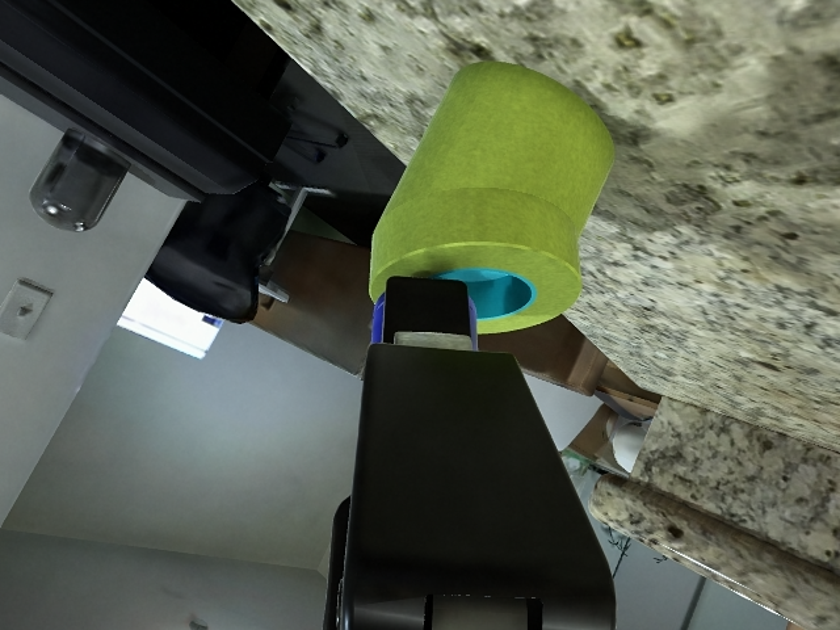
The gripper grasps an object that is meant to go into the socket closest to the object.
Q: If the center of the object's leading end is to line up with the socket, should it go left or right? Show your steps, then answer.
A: Leading end at (425, 315), socket at (473, 296)
Gap along the axis ≈ 8.0 mm
Pushed straight in, it lands at (425, 291)
Its miss has a component of 48.4 px left
Scale that way ≈ 3.26 px/mm
Offset = 48.4 / 3.26 = 14.8 mm
Answer: right

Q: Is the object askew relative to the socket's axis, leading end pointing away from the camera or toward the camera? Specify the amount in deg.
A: away, 20°

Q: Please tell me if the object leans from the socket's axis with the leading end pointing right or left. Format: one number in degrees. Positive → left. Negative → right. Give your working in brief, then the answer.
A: Leading end at (425, 315)
10 mm back along its center line: (424, 340)
If it were straight, that would be at (424, 346)
The difference has a component of 0.6 px right
At about 3.44 px/mm, that's 0.6 / 3.44 = 0.2 mm
Its back end leans asin(0.2 / 10) = 1° that way, so its leading end points left
Answer: 1

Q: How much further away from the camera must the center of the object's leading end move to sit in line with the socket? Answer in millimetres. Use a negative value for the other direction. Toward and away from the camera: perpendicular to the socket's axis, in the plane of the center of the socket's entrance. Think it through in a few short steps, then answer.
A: Leading end at (425, 315), socket at (473, 296)
Gap along the axis ≈ 8.0 mm
Pushed straight in, it lands at (425, 291)
Its miss has a component of 5.6 px toward the camera
Scale that way ≈ 1.39 px/mm
Offset = 5.6 / 1.39 = 4.0 mm
Answer: 4.0
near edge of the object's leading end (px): (423, 277)
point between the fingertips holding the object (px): (419, 331)
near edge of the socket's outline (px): (476, 270)
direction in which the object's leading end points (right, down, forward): [0.02, -0.73, 0.68]
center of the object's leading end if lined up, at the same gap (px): (474, 320)
